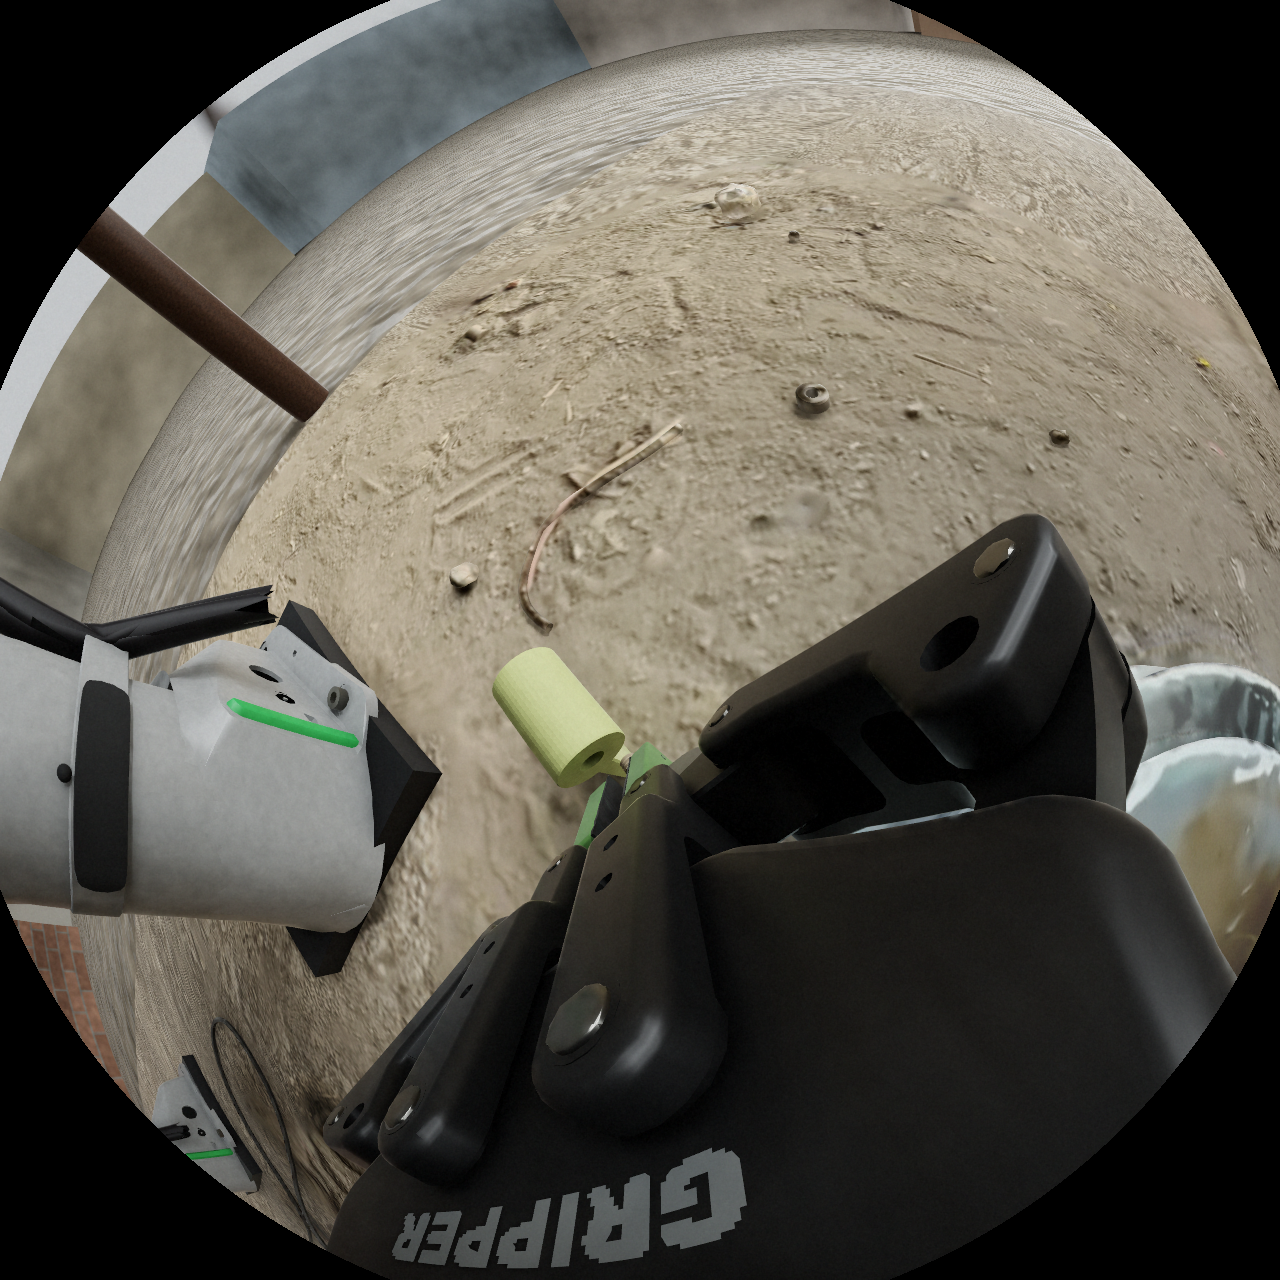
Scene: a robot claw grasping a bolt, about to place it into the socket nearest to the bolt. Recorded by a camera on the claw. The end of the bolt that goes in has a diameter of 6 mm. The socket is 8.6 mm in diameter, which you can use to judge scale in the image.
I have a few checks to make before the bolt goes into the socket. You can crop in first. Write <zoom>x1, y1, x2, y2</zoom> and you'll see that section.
<zoom>560, 690, 680, 810</zoom>
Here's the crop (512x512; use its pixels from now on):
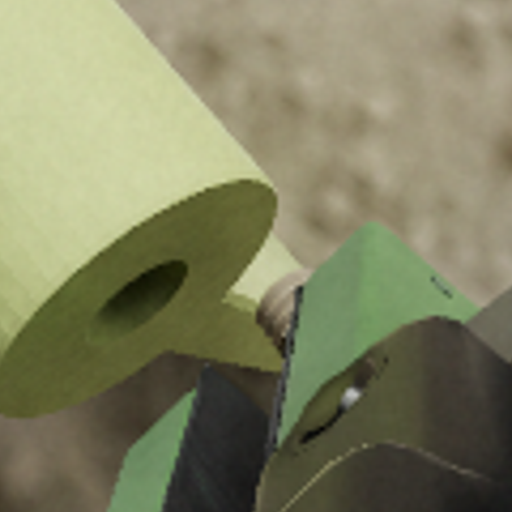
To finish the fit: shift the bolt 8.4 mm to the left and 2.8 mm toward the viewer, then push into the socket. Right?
Not yet. Tilt the bolt's back end 4.0° to the right and 11.0° away from the viewer, pivoting on its leading end. Then make that move, and slide it straight in.
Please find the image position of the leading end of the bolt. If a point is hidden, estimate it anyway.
[288, 292]
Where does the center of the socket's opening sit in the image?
[137, 303]
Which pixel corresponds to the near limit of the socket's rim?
[122, 287]
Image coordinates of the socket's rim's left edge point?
[88, 343]
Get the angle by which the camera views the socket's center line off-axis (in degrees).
70.8
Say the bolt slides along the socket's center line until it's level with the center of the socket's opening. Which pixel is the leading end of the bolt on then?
[240, 236]
